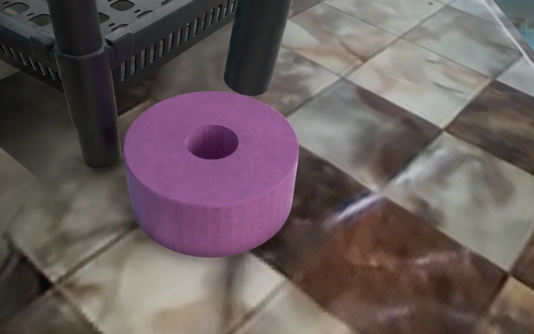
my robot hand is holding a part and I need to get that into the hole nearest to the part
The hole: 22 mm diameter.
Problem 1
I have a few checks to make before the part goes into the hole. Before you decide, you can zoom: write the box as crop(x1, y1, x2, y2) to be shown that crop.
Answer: crop(160, 0, 430, 270)
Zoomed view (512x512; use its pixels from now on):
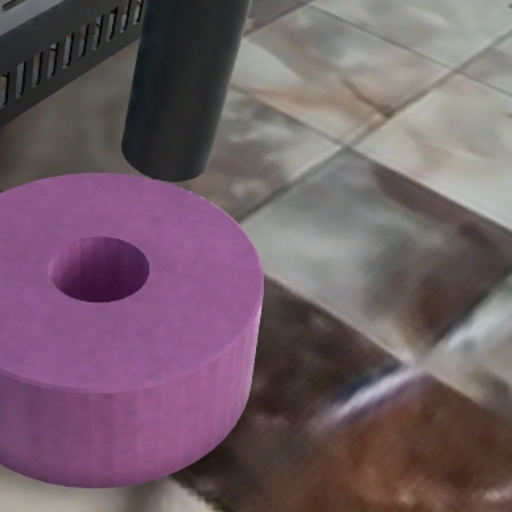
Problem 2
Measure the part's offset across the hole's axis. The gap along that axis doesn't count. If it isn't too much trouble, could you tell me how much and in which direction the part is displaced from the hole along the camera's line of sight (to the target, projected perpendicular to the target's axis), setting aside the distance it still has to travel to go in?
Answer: 3.5 mm toward the camera
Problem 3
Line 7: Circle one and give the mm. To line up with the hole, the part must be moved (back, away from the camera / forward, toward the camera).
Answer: Back, away from the camera, 3.5 mm
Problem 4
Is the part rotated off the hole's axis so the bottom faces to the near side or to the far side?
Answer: far side
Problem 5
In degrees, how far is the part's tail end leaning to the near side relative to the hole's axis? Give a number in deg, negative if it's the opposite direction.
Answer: 6
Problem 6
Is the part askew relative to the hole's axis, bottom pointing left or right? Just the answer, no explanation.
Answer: left
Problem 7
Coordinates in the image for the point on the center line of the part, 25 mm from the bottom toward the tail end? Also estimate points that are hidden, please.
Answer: (189, 43)
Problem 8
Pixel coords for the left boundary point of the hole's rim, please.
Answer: (48, 267)
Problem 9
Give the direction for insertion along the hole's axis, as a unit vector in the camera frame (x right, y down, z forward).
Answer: [-0.06, 0.72, 0.69]
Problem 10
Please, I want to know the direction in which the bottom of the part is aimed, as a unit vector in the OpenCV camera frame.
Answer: [-0.20, 0.65, 0.74]
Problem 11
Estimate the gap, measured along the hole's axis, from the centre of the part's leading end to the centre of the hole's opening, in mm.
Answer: 33.6 mm
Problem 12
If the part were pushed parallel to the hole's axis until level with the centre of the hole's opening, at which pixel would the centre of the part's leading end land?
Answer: (160, 280)
